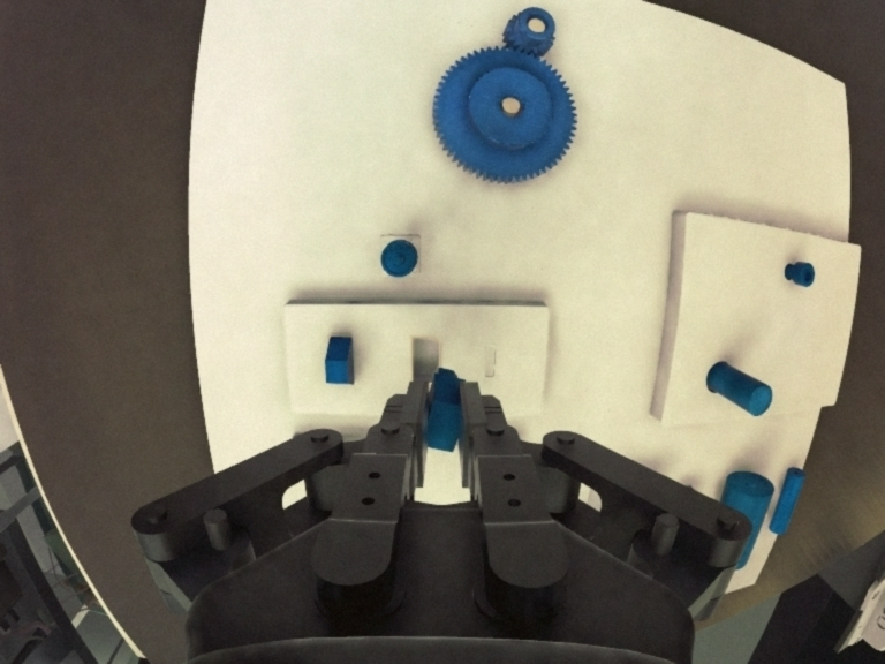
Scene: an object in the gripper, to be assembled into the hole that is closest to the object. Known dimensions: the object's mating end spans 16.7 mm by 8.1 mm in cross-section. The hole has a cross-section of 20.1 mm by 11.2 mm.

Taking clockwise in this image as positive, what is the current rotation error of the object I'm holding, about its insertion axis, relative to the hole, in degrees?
+12.9°

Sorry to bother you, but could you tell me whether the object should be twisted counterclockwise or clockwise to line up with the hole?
Counterclockwise

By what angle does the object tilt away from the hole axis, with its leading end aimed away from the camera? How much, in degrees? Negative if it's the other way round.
-13.0

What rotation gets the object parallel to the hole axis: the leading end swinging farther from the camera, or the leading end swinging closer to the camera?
Farther

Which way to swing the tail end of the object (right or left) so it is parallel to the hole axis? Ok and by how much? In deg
5.3 degrees right

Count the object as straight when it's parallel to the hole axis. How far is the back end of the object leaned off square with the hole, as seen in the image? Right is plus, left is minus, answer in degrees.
-5.3°

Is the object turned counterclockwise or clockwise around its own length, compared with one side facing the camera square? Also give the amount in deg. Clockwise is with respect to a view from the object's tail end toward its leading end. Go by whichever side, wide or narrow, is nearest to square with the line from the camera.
13.9 degrees clockwise

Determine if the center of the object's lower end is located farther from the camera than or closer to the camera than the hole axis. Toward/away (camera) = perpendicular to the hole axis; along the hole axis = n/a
Farther

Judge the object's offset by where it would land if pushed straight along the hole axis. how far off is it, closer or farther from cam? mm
farther, 6 mm
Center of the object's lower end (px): [443, 386]
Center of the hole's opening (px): [425, 360]
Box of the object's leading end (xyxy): [429, 367, 456, 403]
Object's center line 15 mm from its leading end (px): [443, 409]
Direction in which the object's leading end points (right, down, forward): [0.01, -0.45, 0.89]
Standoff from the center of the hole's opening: 2.0 cm
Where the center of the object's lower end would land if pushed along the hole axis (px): [440, 370]
